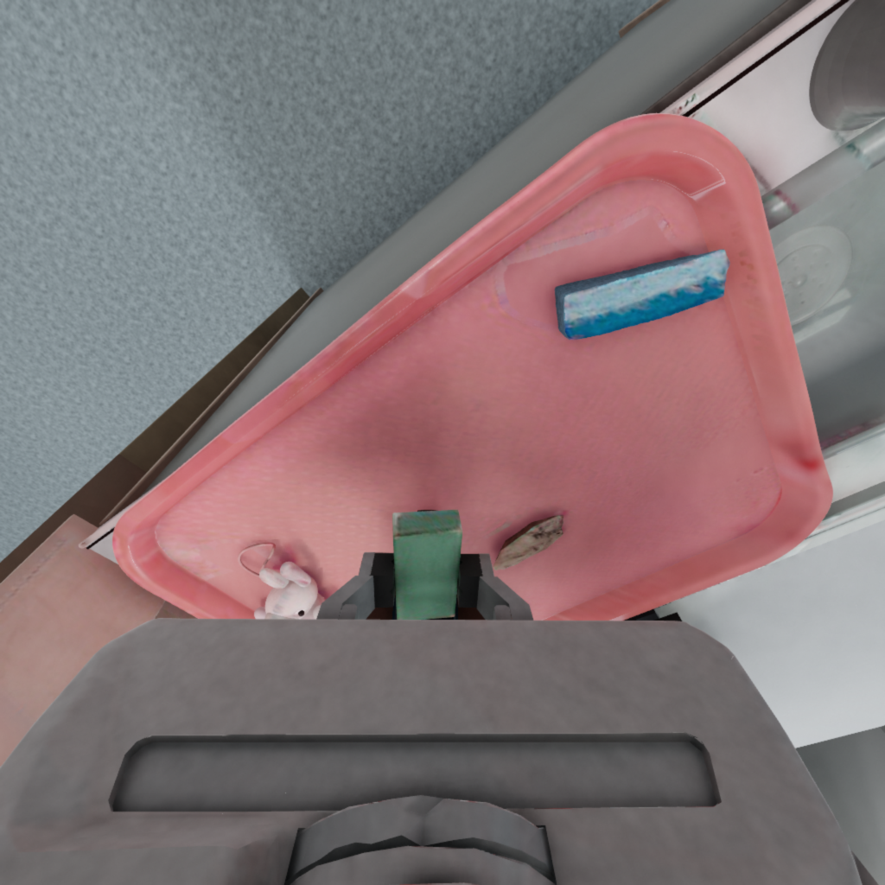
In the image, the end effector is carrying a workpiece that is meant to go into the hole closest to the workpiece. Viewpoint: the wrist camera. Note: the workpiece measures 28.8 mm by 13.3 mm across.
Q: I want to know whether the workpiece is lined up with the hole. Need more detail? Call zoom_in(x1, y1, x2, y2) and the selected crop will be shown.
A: zoom_in(350, 490, 500, 640)
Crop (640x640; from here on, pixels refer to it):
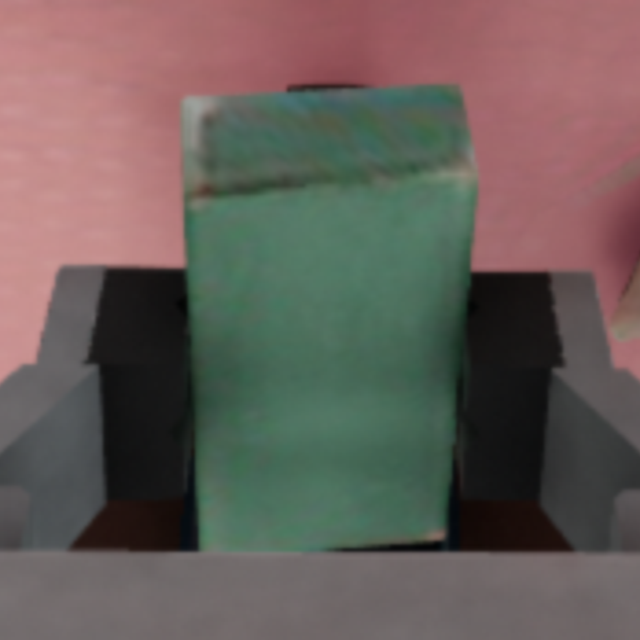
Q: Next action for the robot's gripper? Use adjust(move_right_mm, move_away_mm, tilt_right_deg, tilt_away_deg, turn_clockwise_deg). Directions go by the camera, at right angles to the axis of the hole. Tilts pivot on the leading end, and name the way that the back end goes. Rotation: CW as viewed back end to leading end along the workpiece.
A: adjust(0.1, 0.1, -1, 1, 6)
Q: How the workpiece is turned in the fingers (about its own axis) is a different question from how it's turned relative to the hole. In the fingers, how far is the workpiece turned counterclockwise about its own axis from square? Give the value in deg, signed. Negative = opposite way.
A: 5
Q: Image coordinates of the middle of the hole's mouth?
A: (320,515)
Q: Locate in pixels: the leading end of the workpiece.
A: (319,501)
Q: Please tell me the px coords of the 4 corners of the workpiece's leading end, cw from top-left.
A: (197,461), (431,443), (446,542), (199,563)
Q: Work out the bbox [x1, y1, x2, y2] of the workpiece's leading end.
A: [197, 443, 446, 563]
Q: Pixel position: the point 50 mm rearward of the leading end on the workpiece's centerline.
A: (325,216)
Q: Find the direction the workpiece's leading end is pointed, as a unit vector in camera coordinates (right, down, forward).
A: [-0.04, 0.82, 0.57]
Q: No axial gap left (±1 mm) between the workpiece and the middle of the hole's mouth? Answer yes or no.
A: no
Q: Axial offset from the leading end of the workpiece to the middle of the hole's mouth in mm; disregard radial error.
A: 3.0 mm
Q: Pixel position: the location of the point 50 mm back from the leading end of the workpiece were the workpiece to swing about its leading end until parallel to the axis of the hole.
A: (318,209)
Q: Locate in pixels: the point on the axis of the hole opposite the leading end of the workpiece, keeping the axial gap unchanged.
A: (320,500)
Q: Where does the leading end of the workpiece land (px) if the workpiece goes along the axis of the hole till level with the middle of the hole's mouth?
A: (319,516)
